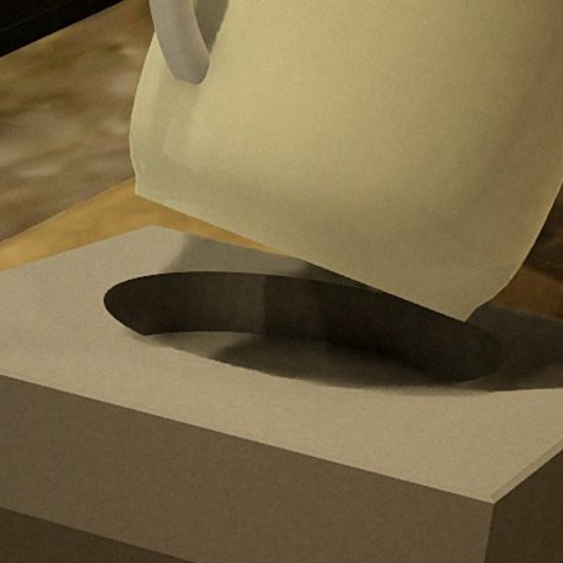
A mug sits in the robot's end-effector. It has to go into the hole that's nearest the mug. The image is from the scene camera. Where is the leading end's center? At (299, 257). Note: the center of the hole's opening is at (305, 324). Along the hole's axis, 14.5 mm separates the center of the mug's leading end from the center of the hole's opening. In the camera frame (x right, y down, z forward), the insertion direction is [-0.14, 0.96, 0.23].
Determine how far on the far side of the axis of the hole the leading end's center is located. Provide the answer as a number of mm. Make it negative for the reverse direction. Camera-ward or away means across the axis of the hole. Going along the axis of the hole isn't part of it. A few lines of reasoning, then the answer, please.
Leading end at (299, 257), hole at (305, 324)
Gap along the axis ≈ 14.5 mm
Pushed straight in, it lands at (288, 334)
Its miss has a component of 12.7 px to the near side
Scale that way ≈ 1.32 px/mm
Offset = 12.7 / 1.32 = 9.6 mm
Answer: -9.6
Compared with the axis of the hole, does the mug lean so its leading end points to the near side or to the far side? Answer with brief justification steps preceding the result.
If it were straight, the mug would be seen about 78° from end-on
It's seen about 90° from end-on
Its rear end leans 90 - 78 = 12° to the far side, so its leading end points to the near side
Answer: Near side
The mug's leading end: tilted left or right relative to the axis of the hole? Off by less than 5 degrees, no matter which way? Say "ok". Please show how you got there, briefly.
Leading end at (299, 257)
30 mm back along its center line: (359, 102)
If it were straight, that would be at (323, 94)
The difference has a component of 37.4 px right
At about 5.58 px/mm, that's 37.4 / 5.58 = 6.7 mm
Its rear end leans asin(6.7 / 30) = 13° that way, so its leading end points left
Answer: Left
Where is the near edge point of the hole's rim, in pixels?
(298, 377)
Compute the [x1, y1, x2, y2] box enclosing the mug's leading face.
[132, 192, 466, 322]
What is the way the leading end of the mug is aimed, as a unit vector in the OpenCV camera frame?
[-0.36, 0.93, 0.02]
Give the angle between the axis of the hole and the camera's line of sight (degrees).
76
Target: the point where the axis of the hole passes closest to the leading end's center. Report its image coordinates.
(316, 249)
